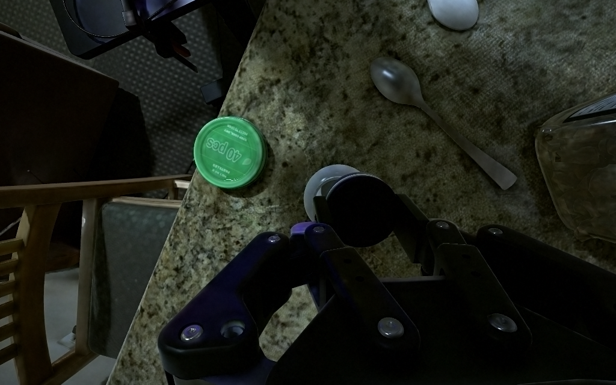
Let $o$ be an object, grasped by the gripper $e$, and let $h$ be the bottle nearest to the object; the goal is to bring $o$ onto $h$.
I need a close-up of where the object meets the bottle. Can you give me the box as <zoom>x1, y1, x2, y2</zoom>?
<zoom>280, 120, 420, 260</zoom>
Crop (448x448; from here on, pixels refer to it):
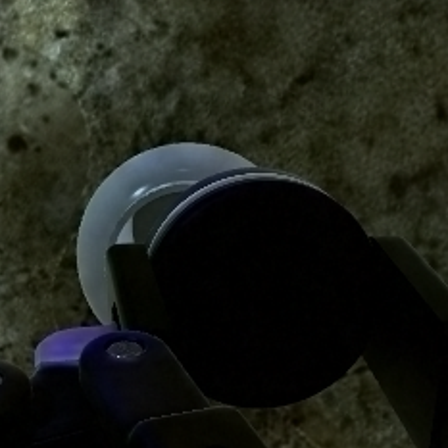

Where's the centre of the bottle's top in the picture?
[188, 267]

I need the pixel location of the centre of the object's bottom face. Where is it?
[248, 276]

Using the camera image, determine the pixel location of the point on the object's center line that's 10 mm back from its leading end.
[260, 293]

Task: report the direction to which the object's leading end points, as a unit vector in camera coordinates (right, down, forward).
[-0.03, -0.23, 0.97]

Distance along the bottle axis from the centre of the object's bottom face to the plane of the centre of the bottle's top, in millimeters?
Can't tell exactly from nearly end-on: about 11 to 32 mm. A look from the side would settle it.

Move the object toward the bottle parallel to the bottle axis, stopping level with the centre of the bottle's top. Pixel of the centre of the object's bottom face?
[240, 262]

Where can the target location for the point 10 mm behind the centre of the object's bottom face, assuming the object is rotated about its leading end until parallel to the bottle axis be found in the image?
[253, 284]

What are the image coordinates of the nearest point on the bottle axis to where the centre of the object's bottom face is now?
[189, 281]

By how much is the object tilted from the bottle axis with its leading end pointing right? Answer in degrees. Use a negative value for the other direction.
-6.9

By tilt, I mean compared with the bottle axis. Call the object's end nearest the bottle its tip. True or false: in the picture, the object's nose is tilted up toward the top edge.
True

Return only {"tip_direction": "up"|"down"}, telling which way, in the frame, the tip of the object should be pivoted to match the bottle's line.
{"tip_direction": "down"}

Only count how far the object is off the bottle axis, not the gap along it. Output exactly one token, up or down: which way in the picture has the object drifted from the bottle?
up
